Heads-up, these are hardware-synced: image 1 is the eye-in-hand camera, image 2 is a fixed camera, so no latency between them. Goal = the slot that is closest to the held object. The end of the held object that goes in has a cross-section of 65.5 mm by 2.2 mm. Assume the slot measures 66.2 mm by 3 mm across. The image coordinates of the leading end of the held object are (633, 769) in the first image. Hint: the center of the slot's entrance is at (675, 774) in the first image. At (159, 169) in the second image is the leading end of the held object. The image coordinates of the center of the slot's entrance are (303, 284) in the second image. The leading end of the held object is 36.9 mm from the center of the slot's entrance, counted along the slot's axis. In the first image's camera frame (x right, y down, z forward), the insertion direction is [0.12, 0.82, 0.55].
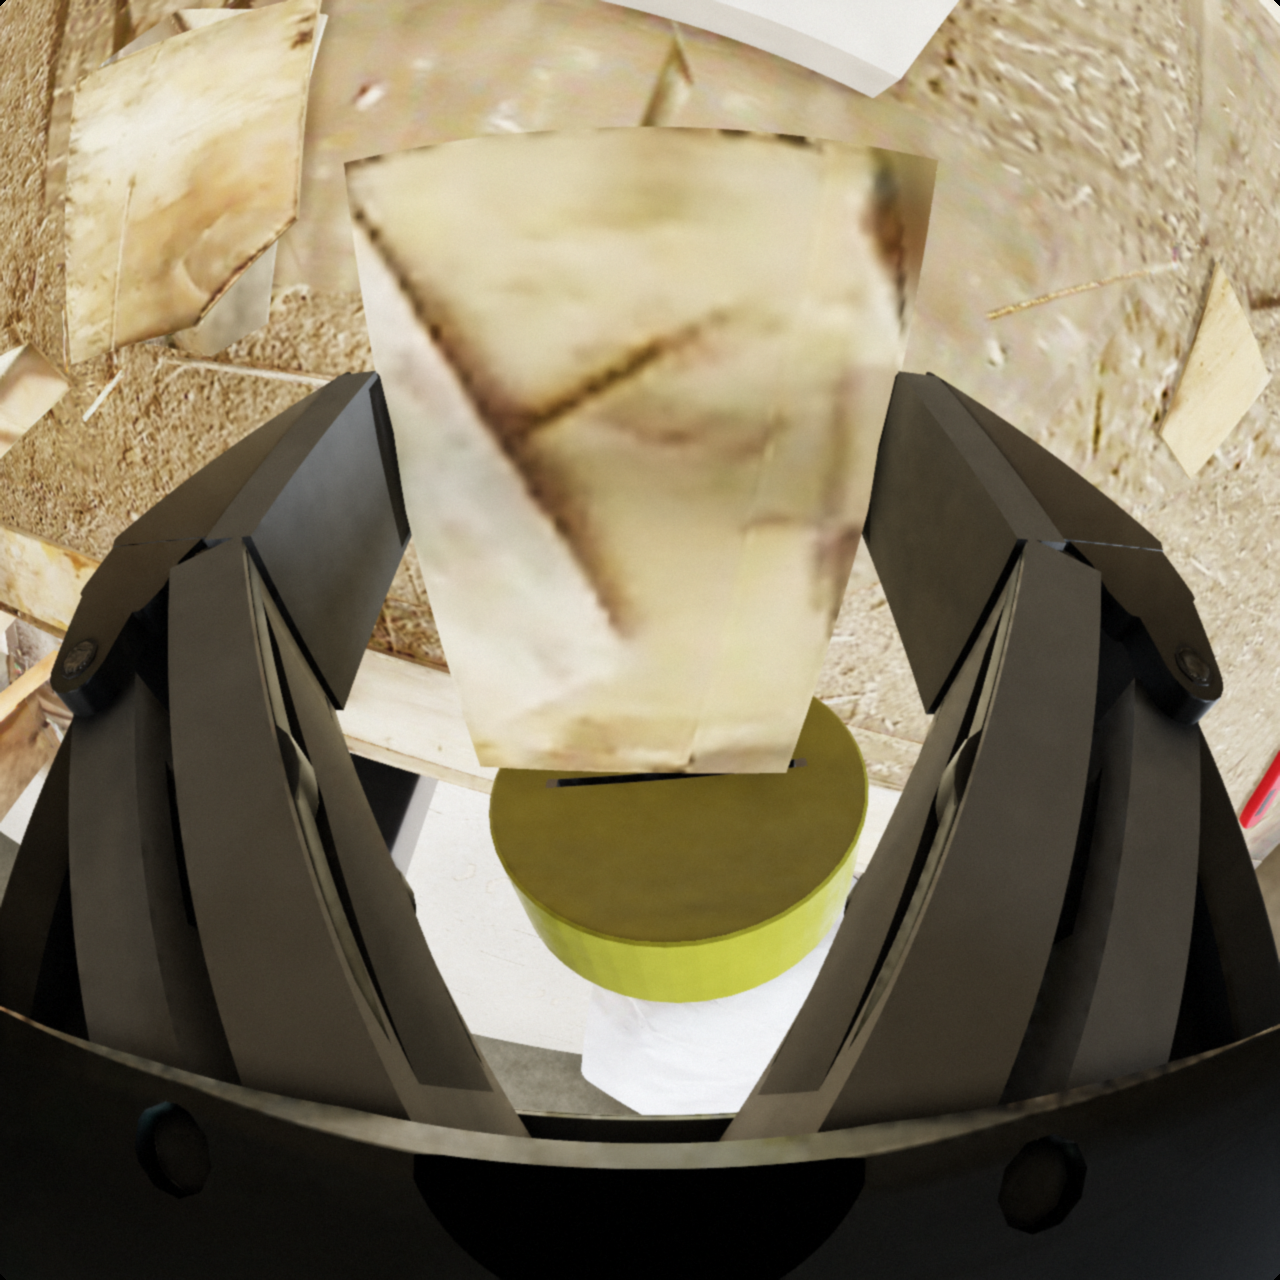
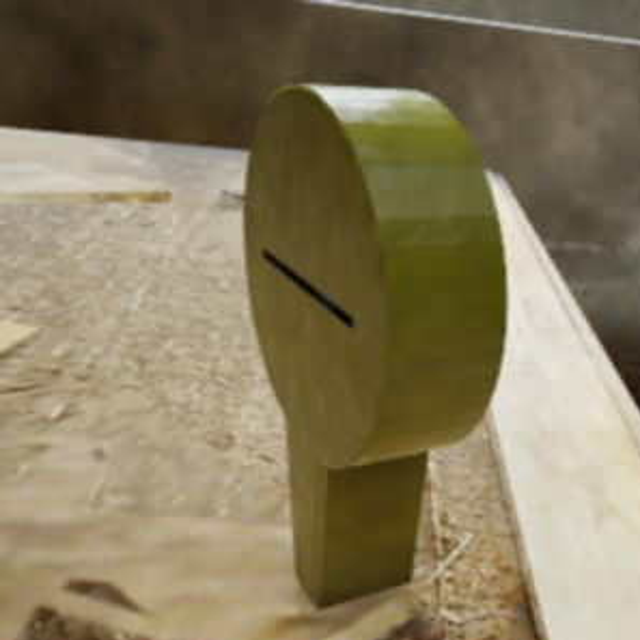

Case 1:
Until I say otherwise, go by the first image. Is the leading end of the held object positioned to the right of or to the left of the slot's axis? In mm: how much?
9.2 mm left
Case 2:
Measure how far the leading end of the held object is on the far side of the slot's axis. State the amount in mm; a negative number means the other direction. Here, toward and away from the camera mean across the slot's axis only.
-32.0
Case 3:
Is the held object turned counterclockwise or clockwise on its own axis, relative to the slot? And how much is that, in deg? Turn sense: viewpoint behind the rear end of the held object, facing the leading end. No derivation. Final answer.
1° counterclockwise
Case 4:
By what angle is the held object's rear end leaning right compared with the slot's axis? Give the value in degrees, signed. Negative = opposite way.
8
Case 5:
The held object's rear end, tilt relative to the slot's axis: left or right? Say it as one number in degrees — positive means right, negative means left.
8
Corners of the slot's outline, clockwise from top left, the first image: (557, 779), (794, 759), (796, 766), (556, 786)
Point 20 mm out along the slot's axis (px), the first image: (668, 720)
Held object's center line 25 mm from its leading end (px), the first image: (635, 667)
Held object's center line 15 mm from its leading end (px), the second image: (87, 168)
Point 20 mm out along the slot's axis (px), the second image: (230, 290)
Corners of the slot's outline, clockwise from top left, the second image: (263, 247), (352, 318), (352, 329), (263, 257)
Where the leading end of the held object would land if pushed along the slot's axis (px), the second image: (311, 169)
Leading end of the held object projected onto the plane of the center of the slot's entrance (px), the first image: (654, 874)
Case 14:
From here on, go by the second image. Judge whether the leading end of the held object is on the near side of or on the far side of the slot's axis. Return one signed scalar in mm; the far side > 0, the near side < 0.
-14.3
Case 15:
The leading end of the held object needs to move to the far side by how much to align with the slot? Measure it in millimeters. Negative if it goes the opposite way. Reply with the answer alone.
14.3
